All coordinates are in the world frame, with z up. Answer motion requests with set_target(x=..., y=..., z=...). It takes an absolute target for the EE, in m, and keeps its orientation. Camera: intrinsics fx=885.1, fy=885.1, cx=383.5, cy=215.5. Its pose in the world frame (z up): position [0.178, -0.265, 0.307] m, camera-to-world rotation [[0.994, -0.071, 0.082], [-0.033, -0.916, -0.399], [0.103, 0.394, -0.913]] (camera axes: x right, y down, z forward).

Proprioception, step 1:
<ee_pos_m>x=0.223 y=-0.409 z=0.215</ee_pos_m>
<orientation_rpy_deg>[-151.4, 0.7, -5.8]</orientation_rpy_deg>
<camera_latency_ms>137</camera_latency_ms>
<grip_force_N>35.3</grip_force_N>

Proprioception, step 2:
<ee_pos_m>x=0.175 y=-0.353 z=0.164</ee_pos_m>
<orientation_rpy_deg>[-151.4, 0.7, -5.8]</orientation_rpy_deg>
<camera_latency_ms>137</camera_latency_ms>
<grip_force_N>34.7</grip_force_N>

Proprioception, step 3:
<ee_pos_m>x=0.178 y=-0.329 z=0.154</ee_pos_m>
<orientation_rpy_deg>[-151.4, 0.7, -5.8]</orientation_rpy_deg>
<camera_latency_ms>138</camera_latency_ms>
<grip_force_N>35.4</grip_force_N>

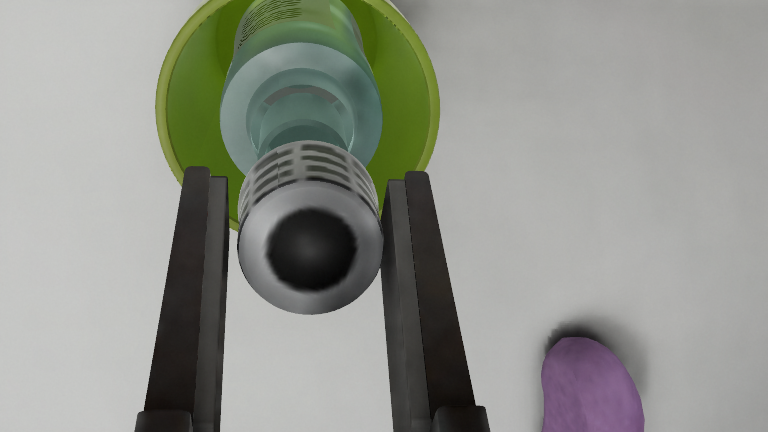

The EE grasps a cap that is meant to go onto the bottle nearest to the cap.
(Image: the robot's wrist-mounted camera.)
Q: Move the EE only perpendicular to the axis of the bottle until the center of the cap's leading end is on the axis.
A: set_target(x=0.178, y=-0.327, z=0.154)
